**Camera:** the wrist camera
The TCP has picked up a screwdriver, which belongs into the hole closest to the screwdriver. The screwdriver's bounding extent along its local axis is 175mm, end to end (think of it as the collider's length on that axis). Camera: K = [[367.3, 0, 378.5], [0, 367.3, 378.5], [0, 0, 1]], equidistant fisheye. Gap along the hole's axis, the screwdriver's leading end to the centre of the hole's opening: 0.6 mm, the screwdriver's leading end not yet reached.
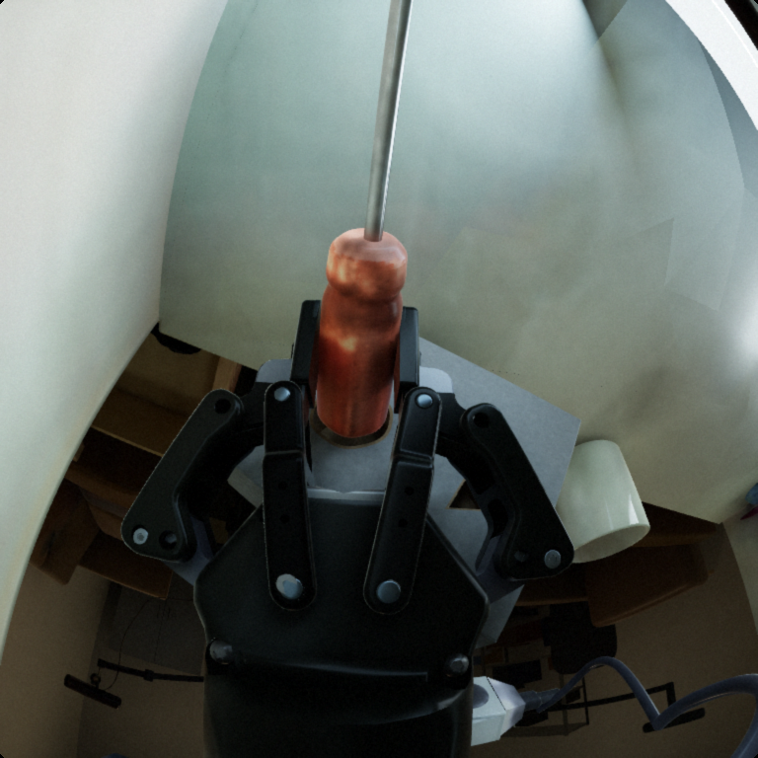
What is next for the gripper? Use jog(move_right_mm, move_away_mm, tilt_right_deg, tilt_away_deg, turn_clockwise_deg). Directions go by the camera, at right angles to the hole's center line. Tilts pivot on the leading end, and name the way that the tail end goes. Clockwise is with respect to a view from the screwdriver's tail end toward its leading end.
jog(-0.2, -0.4, -1, 1, 0)
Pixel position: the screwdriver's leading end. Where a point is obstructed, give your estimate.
(352, 413)
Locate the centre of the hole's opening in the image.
(351, 415)
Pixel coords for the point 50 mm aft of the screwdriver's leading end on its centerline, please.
(360, 329)
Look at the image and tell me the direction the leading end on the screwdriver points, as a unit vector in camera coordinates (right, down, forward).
[-0.11, 0.70, 0.70]
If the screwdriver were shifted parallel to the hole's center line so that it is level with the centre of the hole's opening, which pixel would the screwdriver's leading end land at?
(352, 414)
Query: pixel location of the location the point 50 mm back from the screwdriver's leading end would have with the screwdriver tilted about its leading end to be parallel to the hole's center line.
(359, 327)
